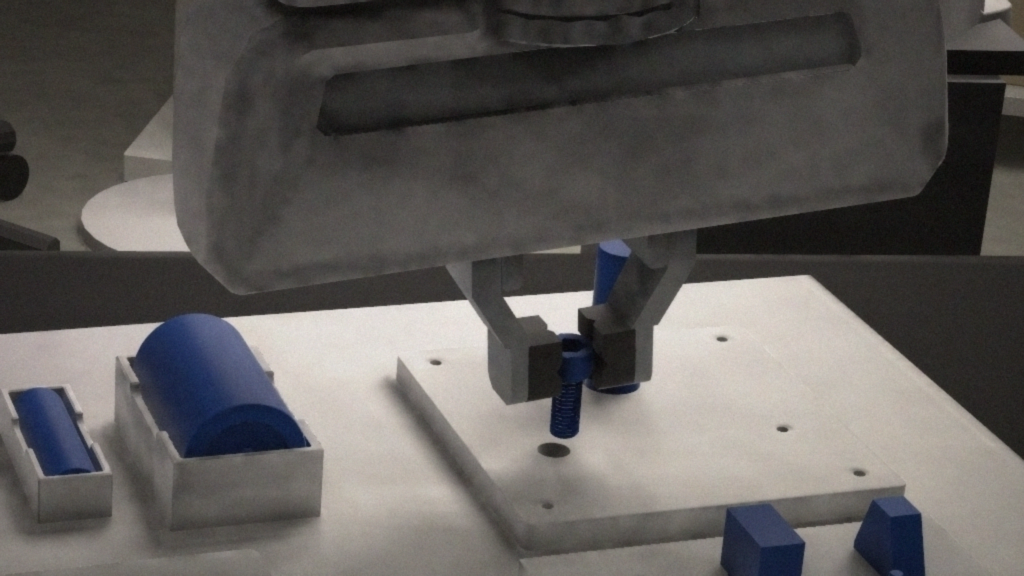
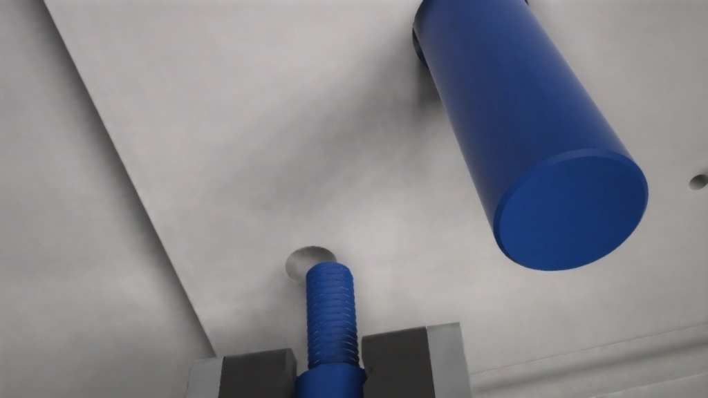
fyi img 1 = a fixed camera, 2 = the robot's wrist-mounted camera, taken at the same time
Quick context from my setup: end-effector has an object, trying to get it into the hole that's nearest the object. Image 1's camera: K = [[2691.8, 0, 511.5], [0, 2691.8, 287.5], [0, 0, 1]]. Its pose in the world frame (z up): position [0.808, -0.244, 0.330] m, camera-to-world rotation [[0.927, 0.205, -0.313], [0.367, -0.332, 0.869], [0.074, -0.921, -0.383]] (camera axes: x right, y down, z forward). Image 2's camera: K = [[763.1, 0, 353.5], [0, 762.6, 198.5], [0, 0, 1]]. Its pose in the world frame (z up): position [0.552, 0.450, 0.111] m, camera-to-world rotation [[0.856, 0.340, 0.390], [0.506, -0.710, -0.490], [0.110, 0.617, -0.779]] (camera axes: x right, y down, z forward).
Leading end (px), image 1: x=564, y=431
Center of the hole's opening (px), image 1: x=553, y=449
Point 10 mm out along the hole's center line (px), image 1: x=556, y=416
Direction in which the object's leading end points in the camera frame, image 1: [-0.05, 0.84, 0.54]
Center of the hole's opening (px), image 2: x=311, y=266
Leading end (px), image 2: x=329, y=276
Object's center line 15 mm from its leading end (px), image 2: x=333, y=354
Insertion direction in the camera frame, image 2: [-0.11, -0.62, 0.78]
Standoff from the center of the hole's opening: 4.6 mm
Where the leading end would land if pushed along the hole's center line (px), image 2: x=327, y=257
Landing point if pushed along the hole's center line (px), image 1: x=562, y=446
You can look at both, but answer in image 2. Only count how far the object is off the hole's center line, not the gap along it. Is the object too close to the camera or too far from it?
Too close
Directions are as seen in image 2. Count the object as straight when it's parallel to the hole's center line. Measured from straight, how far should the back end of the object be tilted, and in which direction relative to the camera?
9.4°, toward the camera
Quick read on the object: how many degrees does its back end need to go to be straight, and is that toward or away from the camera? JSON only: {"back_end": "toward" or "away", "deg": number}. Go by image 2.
{"back_end": "toward", "deg": 9.4}
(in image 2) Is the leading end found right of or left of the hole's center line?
Right
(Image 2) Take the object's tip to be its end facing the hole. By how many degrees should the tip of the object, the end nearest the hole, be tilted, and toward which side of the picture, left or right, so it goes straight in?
3.2° to the left
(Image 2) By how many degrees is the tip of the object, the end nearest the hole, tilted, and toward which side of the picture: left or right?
3.2° to the right
